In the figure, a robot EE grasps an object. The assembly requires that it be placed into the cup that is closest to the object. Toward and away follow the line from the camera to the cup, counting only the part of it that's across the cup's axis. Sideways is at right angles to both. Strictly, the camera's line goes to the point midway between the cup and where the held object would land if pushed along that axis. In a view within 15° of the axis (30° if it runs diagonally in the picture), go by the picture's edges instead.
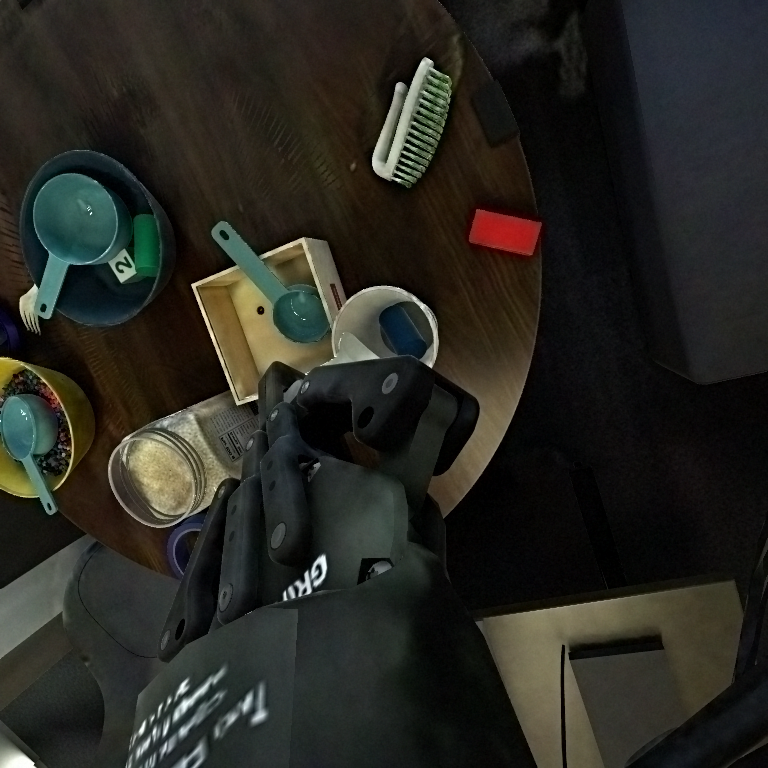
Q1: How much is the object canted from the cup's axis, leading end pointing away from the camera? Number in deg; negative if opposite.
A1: 0

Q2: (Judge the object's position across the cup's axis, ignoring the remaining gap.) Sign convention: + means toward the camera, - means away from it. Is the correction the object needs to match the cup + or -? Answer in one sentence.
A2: The correction is -.

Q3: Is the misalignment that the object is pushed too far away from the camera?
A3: No

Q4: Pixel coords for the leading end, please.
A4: (368, 350)

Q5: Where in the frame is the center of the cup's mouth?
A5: (383, 341)

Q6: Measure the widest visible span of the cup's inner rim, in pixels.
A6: 104

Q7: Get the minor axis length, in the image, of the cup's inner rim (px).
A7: 97

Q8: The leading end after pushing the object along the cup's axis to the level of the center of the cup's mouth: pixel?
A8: (387, 339)

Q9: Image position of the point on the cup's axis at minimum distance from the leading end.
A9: (362, 352)

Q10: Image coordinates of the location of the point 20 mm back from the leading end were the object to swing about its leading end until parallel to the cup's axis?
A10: (360, 354)

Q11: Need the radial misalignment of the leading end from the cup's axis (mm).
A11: 4.3

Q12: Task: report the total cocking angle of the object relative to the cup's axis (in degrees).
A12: 0
